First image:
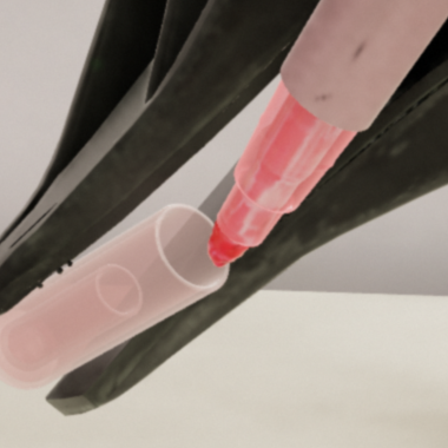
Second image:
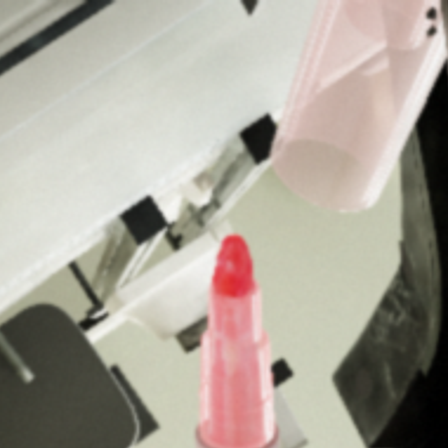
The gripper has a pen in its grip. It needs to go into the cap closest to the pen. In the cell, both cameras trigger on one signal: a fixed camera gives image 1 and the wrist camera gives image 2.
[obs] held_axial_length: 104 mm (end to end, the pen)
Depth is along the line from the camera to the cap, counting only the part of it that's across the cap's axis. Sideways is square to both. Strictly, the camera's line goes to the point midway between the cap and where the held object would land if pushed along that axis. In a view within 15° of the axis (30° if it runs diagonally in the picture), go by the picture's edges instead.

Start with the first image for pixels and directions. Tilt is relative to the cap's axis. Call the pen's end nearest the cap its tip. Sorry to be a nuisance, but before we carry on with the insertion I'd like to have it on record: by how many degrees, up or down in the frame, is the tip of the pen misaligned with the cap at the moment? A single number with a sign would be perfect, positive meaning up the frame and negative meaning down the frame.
-22°

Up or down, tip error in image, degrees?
Down 22°

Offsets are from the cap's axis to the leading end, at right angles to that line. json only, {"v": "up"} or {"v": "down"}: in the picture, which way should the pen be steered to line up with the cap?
{"v": "up"}

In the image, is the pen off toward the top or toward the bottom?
Bottom

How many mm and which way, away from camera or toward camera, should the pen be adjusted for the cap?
7.7 mm away from the camera.

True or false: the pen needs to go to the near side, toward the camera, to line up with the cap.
False

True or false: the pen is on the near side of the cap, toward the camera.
True
